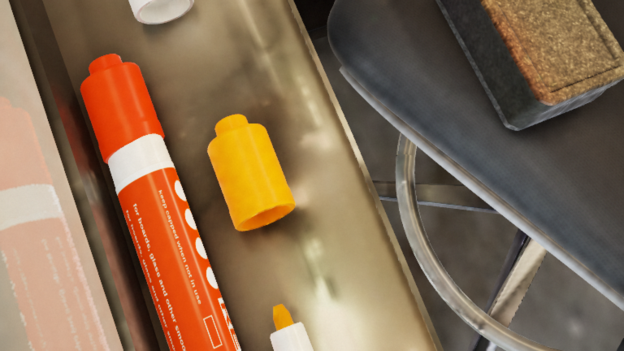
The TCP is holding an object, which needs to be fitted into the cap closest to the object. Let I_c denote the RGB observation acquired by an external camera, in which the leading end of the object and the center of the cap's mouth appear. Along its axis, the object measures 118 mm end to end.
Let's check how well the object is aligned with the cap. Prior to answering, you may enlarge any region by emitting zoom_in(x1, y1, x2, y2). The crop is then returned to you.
zoom_in(170, 140, 380, 350)
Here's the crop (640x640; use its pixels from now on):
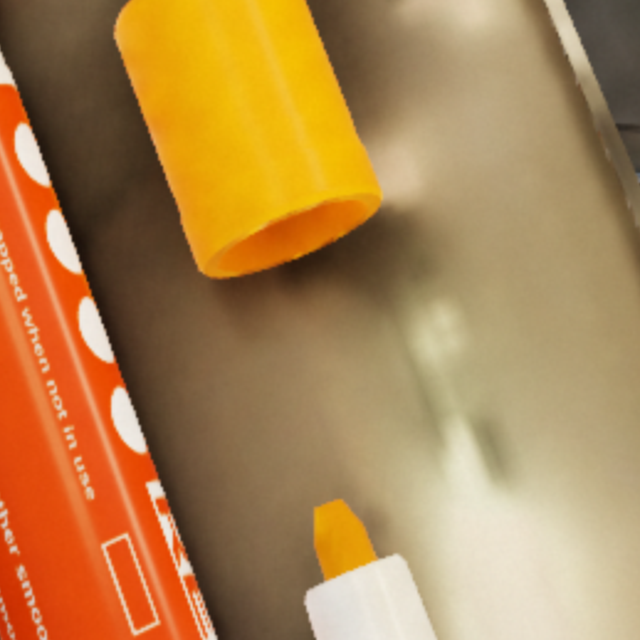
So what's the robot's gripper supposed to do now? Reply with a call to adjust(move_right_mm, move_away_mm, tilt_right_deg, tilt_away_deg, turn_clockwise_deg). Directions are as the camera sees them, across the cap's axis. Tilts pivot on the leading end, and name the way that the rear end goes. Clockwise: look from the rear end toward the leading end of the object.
adjust(6.1, -2.3, 1, 0, 0)
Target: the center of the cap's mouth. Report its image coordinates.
(293, 236)
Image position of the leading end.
(327, 504)
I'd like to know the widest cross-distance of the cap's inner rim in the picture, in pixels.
153
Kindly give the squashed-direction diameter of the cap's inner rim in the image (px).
36
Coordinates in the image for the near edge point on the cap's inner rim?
(287, 218)
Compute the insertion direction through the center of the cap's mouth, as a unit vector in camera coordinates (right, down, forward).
[-0.39, -0.88, 0.27]
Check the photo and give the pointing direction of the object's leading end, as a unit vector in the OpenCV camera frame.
[-0.38, -0.89, 0.27]
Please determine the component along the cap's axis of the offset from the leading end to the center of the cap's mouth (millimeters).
23.1
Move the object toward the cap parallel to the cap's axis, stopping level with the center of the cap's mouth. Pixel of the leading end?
(233, 266)
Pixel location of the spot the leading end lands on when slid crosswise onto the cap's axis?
(390, 474)
